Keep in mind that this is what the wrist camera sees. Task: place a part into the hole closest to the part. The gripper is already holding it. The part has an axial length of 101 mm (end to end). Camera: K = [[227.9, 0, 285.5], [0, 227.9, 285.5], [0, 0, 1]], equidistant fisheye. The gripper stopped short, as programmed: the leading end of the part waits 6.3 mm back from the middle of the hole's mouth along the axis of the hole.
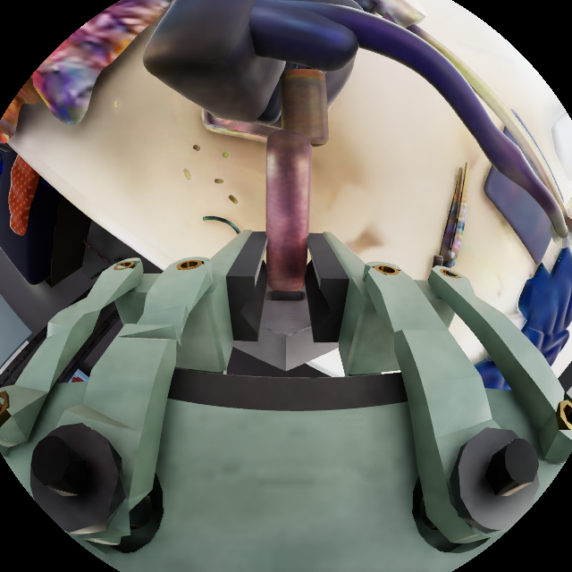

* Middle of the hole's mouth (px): (286, 295)
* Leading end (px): (287, 289)
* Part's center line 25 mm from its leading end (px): (288, 238)
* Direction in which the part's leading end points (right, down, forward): [-0.01, 0.89, 0.46]
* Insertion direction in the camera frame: [0.00, 0.89, 0.46]
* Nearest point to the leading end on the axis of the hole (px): (286, 284)
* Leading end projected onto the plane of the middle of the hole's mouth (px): (287, 300)
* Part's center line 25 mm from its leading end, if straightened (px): (287, 238)
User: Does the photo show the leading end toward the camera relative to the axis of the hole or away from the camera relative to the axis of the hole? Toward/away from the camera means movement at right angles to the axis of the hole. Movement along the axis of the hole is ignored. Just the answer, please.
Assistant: Toward
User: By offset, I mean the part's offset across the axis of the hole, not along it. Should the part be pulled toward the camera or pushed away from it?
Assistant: pushed
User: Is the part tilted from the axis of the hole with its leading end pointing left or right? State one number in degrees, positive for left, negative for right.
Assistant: 0
